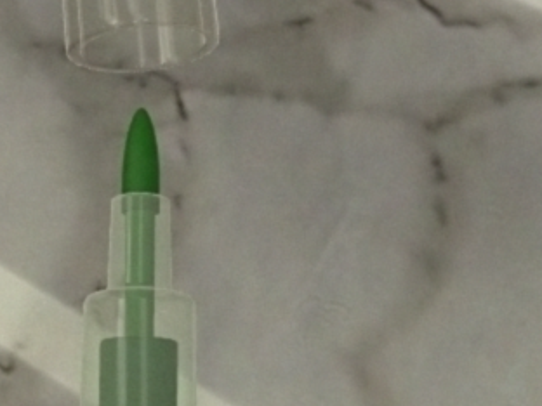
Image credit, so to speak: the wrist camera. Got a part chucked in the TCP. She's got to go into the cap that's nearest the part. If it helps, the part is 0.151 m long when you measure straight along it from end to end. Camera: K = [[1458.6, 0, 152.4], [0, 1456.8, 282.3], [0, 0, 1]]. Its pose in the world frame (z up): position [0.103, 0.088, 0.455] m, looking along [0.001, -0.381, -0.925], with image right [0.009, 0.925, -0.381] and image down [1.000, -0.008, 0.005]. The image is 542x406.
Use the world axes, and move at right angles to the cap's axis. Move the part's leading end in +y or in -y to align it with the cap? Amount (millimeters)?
+y, 0.4 mm
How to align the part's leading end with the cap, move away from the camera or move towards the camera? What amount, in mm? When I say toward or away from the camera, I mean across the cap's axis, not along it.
away, 0.1 mm
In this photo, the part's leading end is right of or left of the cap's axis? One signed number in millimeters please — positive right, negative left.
-0.5
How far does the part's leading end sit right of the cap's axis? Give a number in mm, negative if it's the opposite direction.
-0.5
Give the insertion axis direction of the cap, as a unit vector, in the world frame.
[-0.98, -0.14, -0.11]
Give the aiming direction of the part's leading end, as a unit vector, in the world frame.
[-0.99, -0.04, -0.14]
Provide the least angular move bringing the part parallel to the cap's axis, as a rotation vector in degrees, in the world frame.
[-1, 2, 6]
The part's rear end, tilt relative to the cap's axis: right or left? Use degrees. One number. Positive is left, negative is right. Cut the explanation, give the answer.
6
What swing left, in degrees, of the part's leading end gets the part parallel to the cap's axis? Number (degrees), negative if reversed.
6
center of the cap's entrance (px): (143, 48)
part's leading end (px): (141, 107)
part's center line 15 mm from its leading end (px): (139, 326)
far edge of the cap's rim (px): (144, 67)
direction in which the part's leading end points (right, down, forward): [0.01, -0.99, 0.15]
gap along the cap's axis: 4.2 mm
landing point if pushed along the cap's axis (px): (135, 48)
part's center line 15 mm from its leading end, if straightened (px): (163, 325)
